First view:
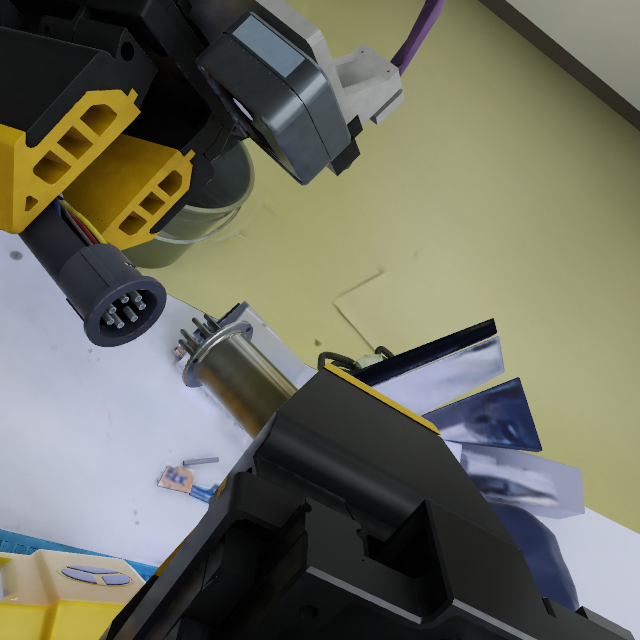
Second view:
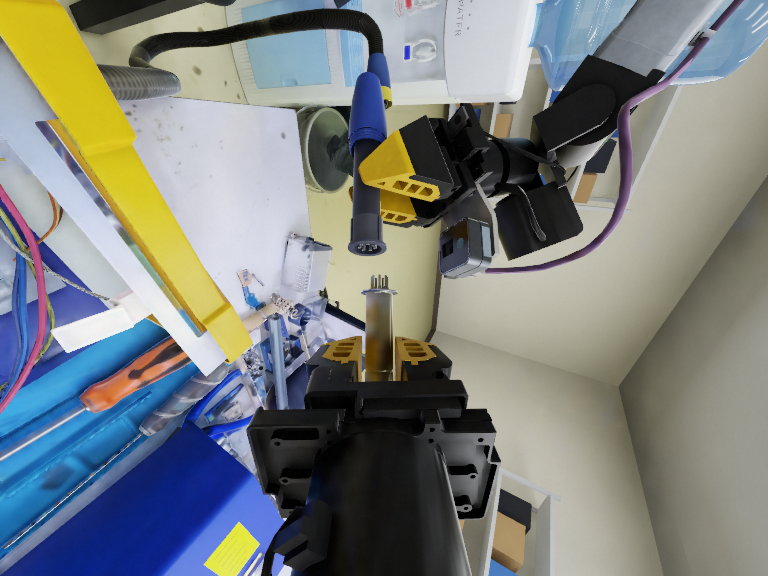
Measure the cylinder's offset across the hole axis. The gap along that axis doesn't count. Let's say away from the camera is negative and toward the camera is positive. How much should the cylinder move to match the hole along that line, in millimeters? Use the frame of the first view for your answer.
+3 mm

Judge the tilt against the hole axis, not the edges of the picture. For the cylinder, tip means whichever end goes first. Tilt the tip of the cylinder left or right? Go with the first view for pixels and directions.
Right

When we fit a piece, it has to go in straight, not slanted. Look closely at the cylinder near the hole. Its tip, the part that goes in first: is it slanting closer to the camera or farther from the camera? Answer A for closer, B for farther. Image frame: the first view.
A

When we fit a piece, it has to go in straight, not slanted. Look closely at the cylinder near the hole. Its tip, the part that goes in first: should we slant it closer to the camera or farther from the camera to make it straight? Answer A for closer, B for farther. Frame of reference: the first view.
B

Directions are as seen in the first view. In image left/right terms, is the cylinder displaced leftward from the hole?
No

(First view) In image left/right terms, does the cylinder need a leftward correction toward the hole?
Yes

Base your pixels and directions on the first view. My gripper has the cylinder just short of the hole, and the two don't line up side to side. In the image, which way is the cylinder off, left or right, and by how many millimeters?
Right, 13 mm
